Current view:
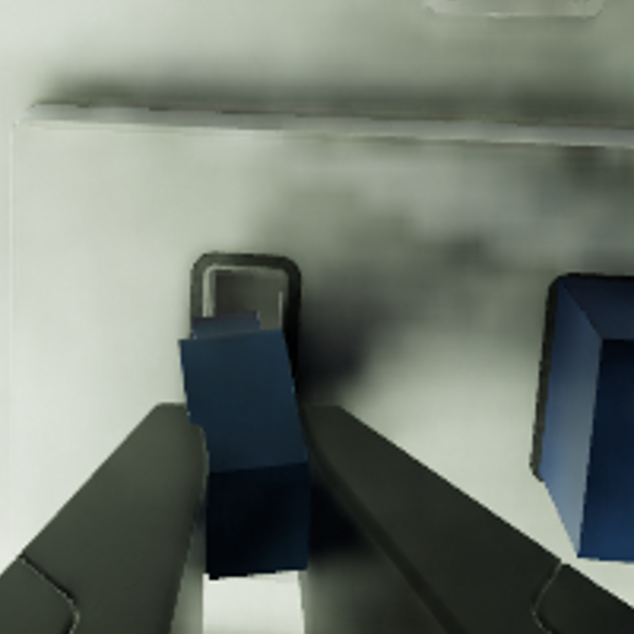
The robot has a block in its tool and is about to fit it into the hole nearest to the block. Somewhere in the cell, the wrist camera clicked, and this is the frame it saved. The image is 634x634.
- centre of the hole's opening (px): [242, 361]
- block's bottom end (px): [233, 397]
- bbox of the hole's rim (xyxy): [202, 269, 283, 450]
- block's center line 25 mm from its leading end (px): [256, 518]
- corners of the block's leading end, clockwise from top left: [191, 317], [257, 309], [274, 475], [210, 483]
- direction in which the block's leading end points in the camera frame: [-0.01, -0.20, 0.98]
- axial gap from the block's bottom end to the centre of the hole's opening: 1.0 mm
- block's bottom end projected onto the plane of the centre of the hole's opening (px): [234, 394]
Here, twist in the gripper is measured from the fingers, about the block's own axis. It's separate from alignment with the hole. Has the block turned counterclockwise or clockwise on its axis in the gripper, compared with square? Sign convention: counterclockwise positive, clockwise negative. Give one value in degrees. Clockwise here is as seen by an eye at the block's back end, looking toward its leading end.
+7
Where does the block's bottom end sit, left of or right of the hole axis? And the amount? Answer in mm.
left, 0.5 mm
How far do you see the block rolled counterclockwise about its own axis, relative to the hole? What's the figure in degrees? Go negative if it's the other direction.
+8
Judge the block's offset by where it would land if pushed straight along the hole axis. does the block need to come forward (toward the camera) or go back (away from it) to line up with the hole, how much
forward, 3.8 mm
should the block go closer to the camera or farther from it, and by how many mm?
closer to the camera, 3.8 mm
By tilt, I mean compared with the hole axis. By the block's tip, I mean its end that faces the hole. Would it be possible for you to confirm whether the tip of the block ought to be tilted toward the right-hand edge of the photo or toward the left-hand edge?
It ought to be tilted toward the right-hand edge.
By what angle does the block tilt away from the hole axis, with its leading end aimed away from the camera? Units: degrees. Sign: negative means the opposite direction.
+2
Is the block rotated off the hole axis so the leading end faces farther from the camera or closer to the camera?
farther
